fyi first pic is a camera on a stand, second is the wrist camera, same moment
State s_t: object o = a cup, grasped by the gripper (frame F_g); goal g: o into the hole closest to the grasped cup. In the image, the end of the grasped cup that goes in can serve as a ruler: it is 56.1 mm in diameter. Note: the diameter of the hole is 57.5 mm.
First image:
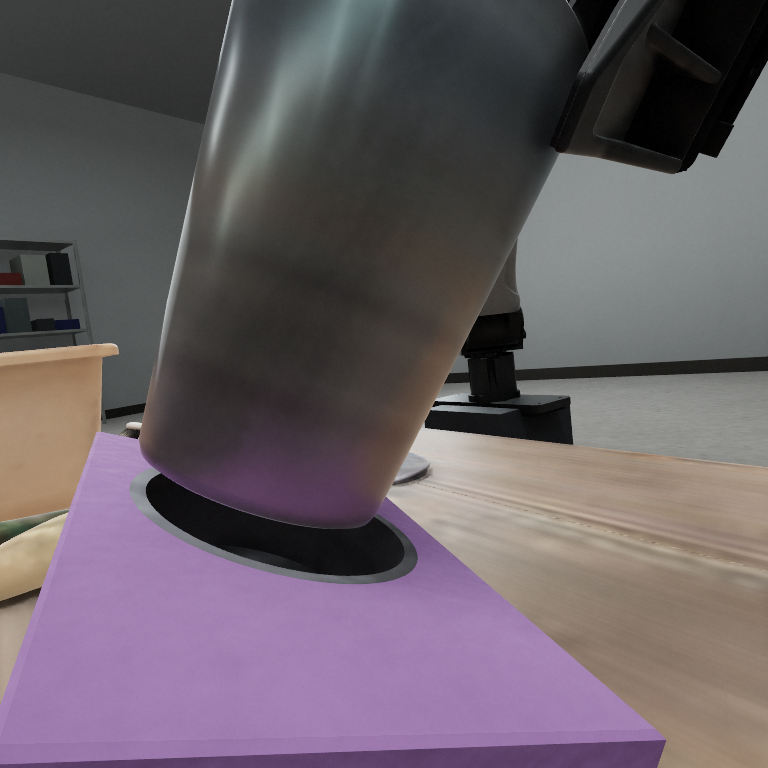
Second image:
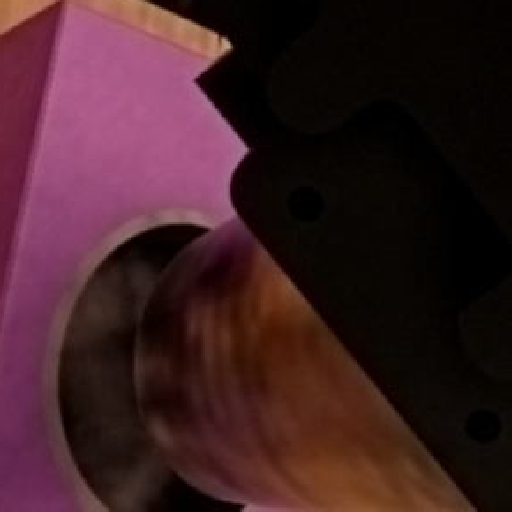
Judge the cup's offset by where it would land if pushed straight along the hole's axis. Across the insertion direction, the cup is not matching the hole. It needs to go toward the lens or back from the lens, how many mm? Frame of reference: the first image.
Back from the lens, 4.4 mm.
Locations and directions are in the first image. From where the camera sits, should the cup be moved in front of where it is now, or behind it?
behind
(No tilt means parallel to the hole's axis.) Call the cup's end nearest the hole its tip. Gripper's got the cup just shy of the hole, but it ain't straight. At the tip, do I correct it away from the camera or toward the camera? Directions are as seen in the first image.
Away
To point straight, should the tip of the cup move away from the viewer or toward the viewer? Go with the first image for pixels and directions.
away
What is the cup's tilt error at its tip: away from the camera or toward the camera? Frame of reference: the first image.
The tip is off by 2° toward the camera.
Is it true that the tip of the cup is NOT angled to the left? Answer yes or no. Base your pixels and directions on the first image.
no
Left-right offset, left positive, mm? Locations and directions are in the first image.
6.4 mm
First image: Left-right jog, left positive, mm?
-6.4 mm
